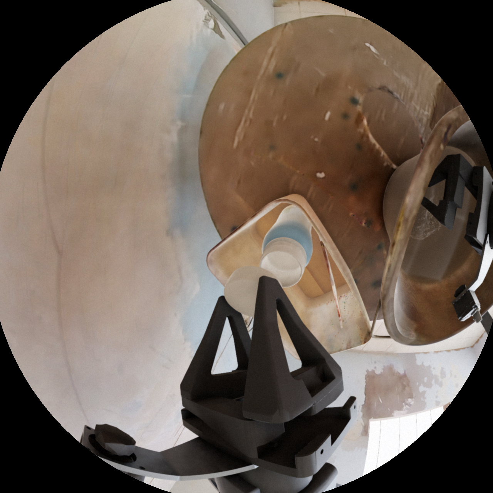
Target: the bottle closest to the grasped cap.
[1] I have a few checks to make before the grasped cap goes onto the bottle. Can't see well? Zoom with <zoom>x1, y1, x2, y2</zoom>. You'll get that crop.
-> <zoom>180, 180, 330, 330</zoom>
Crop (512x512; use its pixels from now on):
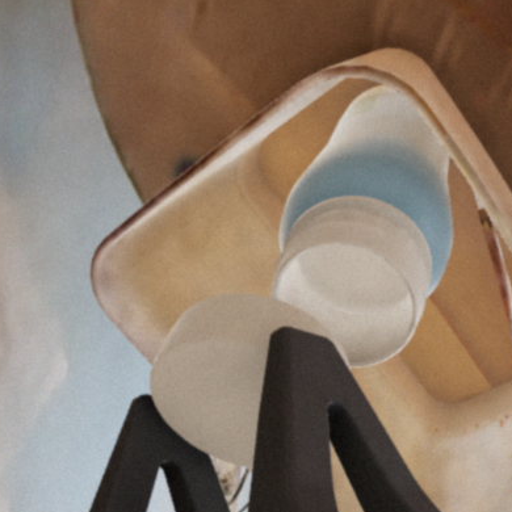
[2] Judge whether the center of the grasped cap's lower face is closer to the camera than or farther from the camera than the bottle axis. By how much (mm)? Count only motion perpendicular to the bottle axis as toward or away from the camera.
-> 11.9 mm farther
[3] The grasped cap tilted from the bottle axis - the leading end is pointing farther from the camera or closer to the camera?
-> closer
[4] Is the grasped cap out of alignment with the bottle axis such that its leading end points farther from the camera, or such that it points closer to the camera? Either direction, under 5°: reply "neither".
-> closer
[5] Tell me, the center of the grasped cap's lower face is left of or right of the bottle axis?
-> left
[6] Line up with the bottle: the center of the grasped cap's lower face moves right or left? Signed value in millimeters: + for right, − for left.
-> +12.7
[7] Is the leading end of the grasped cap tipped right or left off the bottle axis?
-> left
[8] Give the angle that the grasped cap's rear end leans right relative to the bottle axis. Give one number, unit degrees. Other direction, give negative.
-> +3
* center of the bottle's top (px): (343, 308)
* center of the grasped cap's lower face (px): (258, 366)
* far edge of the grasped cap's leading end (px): (239, 417)
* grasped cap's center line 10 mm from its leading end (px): (245, 399)
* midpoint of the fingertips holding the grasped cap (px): (223, 370)
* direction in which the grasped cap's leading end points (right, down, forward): [0.30, -0.53, 0.79]
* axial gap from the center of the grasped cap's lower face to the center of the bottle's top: 15.3 mm
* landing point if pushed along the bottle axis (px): (277, 327)
